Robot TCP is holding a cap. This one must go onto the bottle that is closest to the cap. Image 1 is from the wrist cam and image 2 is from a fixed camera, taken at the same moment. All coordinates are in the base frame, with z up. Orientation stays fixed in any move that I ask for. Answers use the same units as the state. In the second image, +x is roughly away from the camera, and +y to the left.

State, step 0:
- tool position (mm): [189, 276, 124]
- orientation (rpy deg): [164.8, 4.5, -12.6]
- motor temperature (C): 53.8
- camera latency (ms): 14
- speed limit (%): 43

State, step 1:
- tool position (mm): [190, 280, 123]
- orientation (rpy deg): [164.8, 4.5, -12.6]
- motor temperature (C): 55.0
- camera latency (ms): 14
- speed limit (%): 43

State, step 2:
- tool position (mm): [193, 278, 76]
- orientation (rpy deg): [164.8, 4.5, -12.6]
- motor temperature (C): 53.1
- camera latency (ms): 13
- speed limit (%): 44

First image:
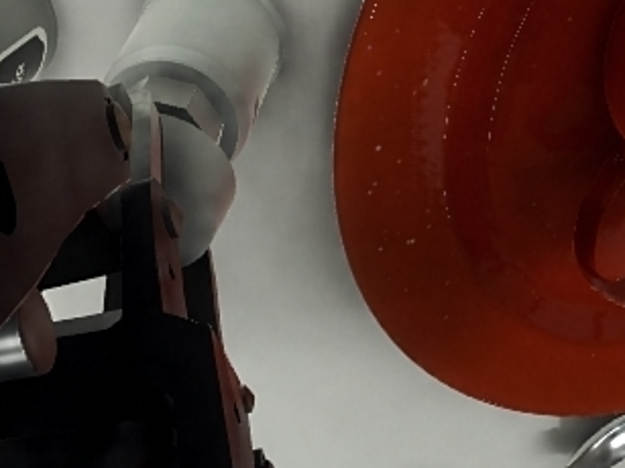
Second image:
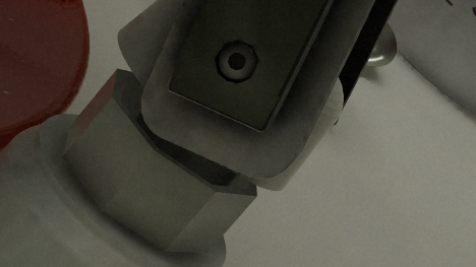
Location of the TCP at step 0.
[189, 276, 124]
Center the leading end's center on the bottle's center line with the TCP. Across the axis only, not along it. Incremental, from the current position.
[-4, 0, 0]
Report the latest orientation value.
[164.8, 4.5, -12.6]
